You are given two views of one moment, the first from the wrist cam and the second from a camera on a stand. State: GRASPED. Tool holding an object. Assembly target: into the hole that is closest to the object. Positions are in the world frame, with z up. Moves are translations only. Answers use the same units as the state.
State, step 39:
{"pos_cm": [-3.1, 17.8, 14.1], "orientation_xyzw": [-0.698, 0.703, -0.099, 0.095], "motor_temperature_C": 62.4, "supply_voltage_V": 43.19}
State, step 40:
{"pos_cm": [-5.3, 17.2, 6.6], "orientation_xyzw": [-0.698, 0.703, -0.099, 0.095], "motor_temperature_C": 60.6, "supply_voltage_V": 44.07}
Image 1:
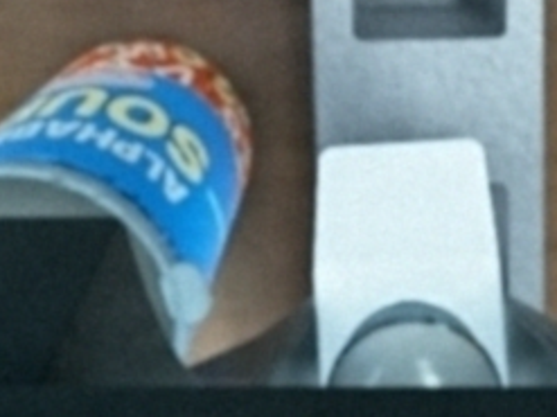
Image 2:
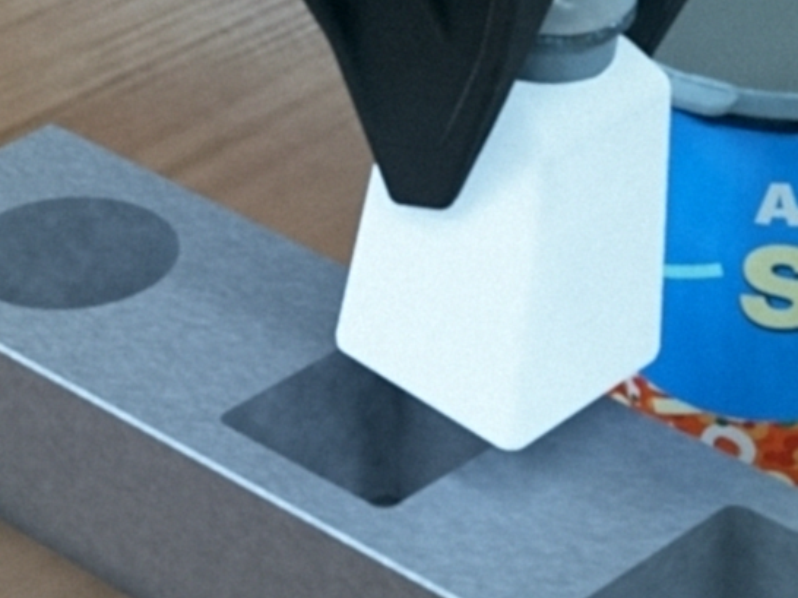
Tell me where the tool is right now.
[-5.3, 17.2, 6.6]
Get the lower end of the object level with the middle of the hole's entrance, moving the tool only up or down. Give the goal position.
[-5.3, 17.2, 5.0]
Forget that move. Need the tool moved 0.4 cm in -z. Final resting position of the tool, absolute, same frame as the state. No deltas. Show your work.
Now at [-5.3, 17.2, 6.6]
Move by [0.0, 0.0, -0.4]
x: -5.3 + 0.0 = -5.3
y: 17.2 + 0.0 = 17.2
z: 6.6 - 0.4 = 6.2
Answer: [-5.3, 17.2, 6.2]
